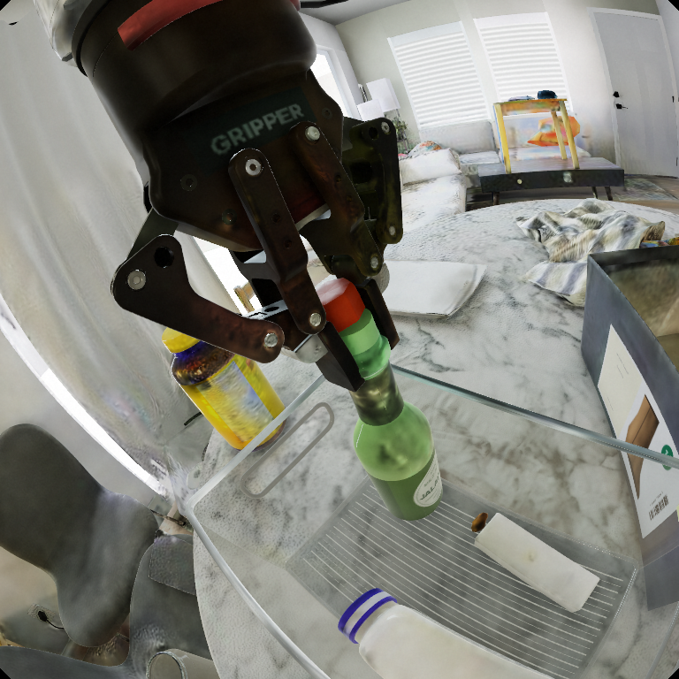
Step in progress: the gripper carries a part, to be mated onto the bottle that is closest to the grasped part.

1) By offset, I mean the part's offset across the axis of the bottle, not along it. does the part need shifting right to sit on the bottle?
yes

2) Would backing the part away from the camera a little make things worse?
Yes

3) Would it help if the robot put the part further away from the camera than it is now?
No

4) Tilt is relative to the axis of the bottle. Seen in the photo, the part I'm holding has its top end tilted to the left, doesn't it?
Yes
